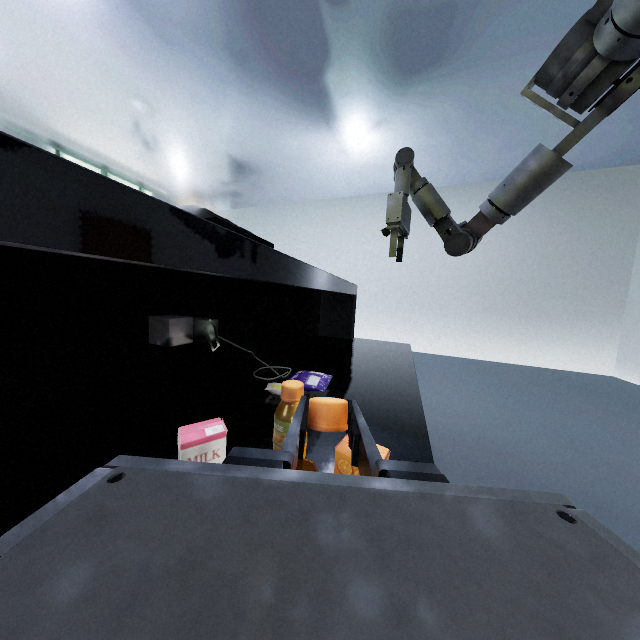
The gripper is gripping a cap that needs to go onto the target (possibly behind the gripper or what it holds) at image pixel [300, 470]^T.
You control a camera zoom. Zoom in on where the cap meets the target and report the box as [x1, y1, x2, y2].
[250, 380, 380, 510]
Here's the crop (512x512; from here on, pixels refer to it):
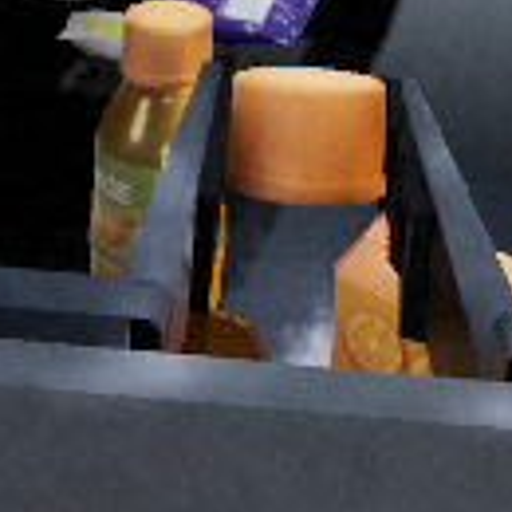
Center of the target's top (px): [198, 357]
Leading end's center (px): [304, 182]
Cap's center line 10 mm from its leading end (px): [307, 126]
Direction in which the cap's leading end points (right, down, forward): [-0.05, 0.98, -0.21]
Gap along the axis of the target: 23.0 mm
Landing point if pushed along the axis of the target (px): [297, 296]
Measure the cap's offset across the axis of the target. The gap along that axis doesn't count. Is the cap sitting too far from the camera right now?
Yes
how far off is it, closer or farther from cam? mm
farther, 16.7 mm
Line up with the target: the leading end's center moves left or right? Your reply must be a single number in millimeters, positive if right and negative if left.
-17.5
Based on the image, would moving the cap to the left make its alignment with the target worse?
No
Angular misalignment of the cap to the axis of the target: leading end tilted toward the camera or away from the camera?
Toward
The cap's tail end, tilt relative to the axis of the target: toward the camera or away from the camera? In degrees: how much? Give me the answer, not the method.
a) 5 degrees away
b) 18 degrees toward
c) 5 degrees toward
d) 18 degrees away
d
